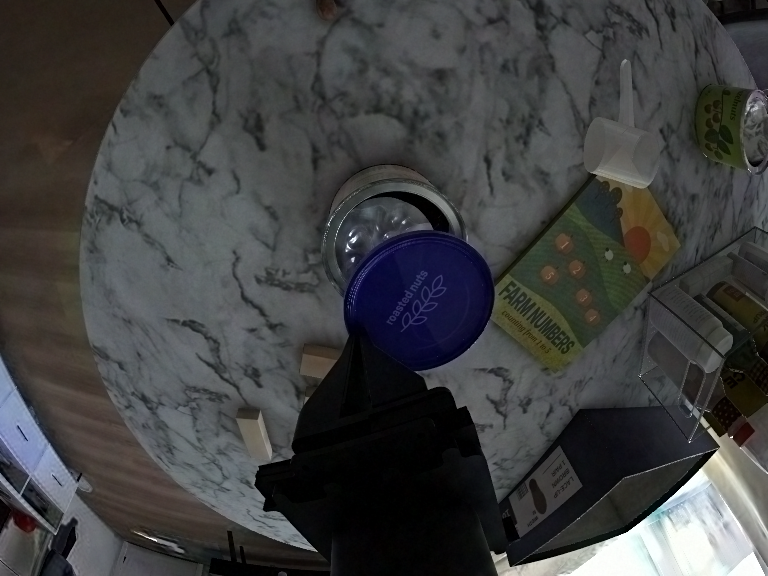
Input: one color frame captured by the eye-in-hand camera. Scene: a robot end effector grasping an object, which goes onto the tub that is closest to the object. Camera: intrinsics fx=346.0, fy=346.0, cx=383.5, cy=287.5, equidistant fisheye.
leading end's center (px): (420, 304)
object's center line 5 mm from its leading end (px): (422, 308)
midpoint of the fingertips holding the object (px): (361, 337)
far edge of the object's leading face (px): (437, 361)
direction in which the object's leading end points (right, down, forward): [-0.13, -0.41, 0.90]
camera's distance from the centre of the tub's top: 19.6 cm
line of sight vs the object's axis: 30°
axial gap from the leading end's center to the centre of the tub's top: 13.9 mm
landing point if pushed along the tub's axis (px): (416, 292)

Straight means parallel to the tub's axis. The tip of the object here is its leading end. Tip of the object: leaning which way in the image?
Left

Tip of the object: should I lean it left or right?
Right.

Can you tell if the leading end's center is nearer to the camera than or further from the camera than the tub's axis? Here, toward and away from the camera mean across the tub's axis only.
further

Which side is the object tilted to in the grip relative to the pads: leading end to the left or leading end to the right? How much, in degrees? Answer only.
1° left

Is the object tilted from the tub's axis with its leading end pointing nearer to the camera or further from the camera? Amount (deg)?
2° further
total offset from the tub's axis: 29.3 mm
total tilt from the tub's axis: 5°
